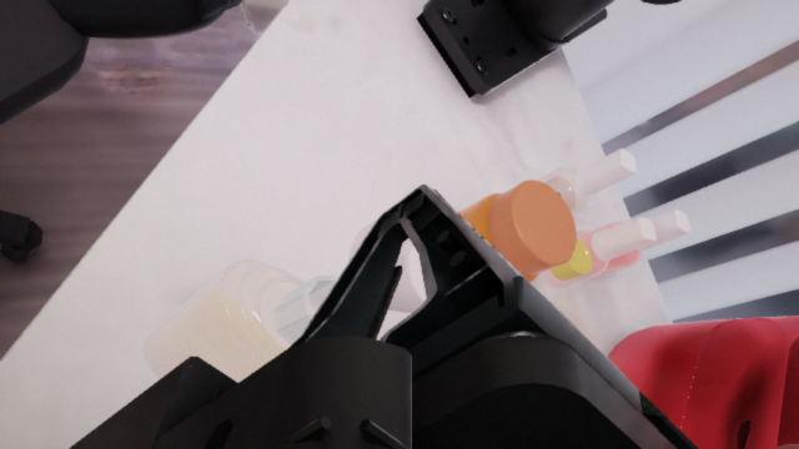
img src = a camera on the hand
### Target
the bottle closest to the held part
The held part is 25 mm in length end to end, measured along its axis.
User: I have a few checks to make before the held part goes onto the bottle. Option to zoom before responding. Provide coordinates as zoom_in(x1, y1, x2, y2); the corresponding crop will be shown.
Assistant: zoom_in(210, 180, 470, 440)
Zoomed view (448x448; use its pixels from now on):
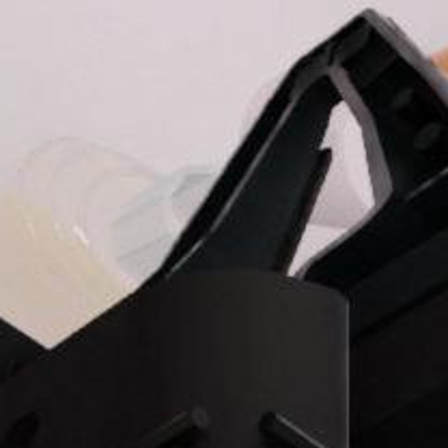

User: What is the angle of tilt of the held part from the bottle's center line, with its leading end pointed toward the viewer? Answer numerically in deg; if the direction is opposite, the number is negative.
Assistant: -10

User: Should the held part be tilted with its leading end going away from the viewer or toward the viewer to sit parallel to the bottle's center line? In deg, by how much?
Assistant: 10° toward

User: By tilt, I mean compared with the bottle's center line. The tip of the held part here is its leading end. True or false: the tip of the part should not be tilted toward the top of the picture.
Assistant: True

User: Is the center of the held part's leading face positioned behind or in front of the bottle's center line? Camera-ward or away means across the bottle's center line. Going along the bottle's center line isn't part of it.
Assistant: in front

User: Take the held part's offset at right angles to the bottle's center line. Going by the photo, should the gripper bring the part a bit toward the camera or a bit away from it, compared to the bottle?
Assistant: A bit away from the camera, 4.7 mm.

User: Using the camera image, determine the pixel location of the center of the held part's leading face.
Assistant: (307, 144)

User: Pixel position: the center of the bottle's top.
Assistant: (207, 211)

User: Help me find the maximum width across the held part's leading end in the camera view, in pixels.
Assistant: 156

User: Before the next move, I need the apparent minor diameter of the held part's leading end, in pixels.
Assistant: 132

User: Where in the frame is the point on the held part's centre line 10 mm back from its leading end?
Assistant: (349, 145)

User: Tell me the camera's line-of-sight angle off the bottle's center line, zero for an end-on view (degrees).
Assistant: 33

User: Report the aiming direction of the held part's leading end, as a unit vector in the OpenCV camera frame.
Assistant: [-0.54, 0.05, 0.84]

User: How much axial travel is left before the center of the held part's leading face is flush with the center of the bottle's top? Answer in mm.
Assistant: 36.4 mm

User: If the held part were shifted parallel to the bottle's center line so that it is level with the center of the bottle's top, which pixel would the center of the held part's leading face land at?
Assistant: (179, 212)

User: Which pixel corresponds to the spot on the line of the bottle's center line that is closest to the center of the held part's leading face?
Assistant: (337, 145)

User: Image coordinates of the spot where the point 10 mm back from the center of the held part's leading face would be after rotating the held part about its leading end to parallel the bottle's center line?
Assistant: (351, 121)
